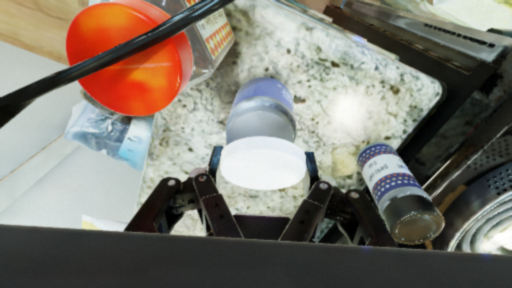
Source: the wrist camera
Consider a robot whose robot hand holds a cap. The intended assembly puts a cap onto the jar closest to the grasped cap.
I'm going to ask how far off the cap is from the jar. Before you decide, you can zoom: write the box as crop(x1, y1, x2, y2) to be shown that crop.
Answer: crop(190, 80, 330, 220)
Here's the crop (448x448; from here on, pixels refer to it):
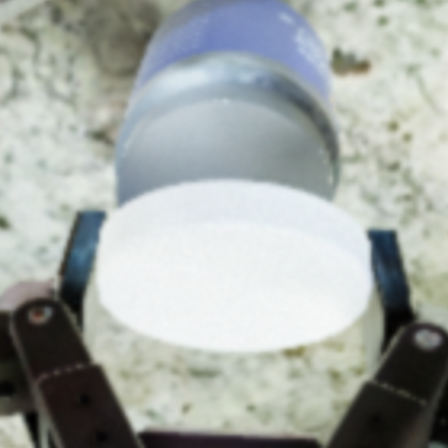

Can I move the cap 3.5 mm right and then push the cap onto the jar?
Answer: Not yet. That move goes the wrong way. Tilt the cap's rear end 25° closer to the camera, pivoting on its leading end. Move the cap 3.5 mm left. Then slide it straight on.

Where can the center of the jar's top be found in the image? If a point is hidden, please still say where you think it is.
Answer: (223, 199)

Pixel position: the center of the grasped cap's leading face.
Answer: (233, 255)

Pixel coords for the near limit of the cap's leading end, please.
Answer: (239, 178)

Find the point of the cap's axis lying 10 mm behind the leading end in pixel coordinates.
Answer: (231, 292)

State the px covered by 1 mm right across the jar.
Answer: 3.7

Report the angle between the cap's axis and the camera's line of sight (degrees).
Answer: 61°

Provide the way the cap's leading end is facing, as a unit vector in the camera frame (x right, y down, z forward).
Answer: [0.06, -0.84, 0.54]

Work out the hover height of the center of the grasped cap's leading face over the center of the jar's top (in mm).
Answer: 25.1 mm

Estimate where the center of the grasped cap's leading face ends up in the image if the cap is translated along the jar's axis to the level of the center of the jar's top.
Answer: (236, 201)
